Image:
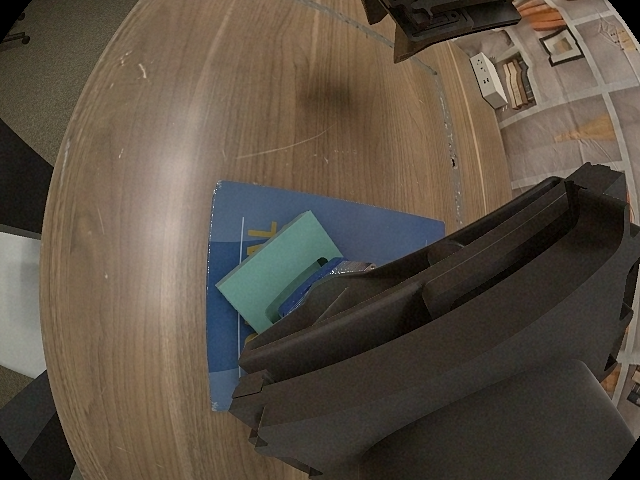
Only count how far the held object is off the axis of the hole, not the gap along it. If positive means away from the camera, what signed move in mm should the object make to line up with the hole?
-2 mm
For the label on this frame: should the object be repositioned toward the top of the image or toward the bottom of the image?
Bottom
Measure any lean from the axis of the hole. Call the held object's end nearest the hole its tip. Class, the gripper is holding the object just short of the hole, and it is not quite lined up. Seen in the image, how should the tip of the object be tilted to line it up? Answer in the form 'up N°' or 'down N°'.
down 4.0°
